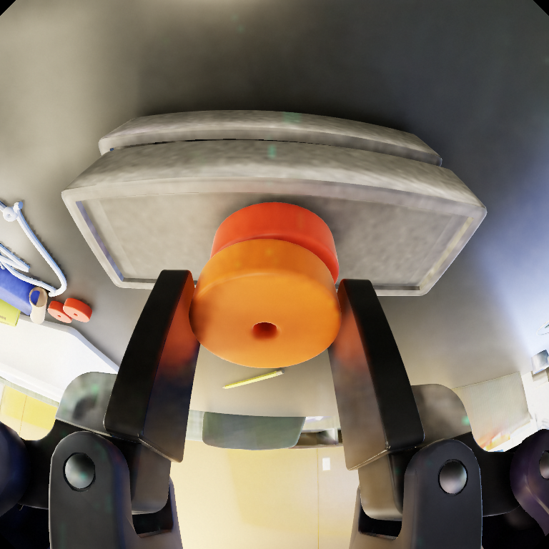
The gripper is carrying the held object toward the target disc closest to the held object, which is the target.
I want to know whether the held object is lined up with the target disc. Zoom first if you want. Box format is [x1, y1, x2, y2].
[160, 140, 410, 390]
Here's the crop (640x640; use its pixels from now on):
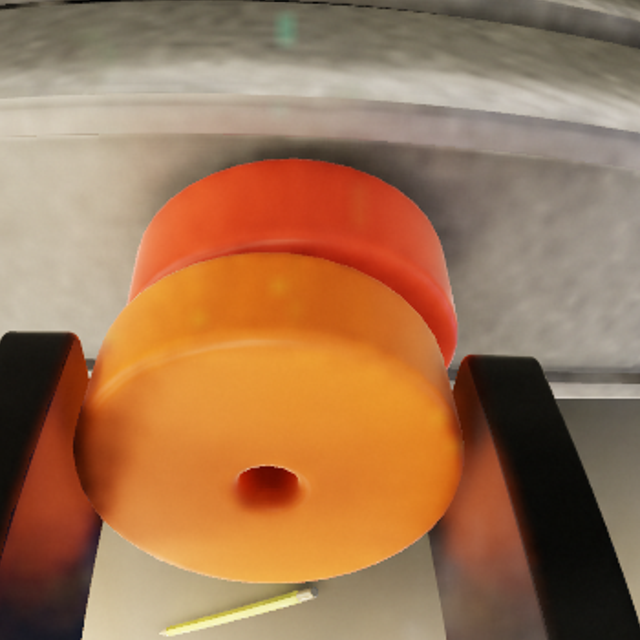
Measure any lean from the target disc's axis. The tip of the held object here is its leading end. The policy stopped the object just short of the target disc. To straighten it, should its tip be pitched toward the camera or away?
Its tip should be pitched toward the camera.
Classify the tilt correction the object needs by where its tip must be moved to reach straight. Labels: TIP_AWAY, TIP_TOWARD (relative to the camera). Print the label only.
TIP_TOWARD
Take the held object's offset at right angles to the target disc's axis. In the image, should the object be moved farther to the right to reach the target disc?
Yes
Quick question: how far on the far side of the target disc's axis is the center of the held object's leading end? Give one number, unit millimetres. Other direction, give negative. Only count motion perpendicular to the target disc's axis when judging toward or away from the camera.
0
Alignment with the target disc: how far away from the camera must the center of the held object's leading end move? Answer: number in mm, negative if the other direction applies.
0
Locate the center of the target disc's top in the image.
[290, 362]
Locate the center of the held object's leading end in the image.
[270, 396]
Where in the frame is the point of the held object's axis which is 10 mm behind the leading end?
[268, 477]
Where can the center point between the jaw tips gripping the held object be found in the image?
[269, 413]
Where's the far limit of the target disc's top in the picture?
[286, 443]
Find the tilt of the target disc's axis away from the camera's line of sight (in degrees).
55
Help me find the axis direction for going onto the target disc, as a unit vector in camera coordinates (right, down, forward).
[0.01, -0.80, 0.60]
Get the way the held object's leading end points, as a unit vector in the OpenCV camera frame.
[-0.01, -0.64, 0.77]
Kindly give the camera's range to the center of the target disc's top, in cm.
6.7 cm
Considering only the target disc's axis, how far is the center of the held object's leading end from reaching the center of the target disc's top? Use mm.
4 mm
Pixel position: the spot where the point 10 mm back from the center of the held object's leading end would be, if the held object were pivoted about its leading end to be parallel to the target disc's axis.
[267, 490]
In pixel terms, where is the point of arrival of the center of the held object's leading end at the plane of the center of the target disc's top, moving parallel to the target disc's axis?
[271, 363]
